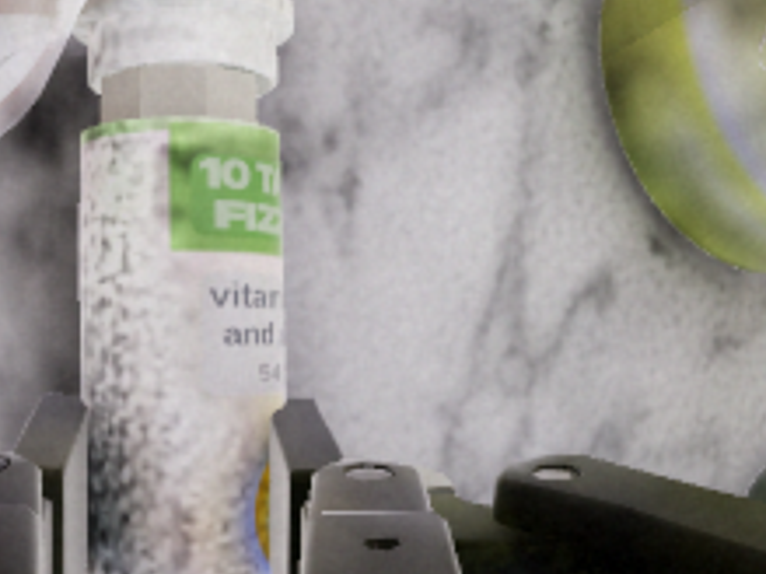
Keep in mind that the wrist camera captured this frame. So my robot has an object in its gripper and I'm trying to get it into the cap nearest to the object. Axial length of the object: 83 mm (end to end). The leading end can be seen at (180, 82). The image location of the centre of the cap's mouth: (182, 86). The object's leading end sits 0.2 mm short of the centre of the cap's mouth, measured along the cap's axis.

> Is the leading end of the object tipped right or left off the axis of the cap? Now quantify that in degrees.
0 deg

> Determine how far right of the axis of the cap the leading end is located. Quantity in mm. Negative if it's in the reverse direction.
-0.3

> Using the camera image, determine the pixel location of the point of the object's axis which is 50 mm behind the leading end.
(181, 425)

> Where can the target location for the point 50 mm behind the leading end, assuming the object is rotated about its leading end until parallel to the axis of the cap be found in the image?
(180, 425)

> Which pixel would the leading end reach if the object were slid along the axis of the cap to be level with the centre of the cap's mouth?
(180, 81)
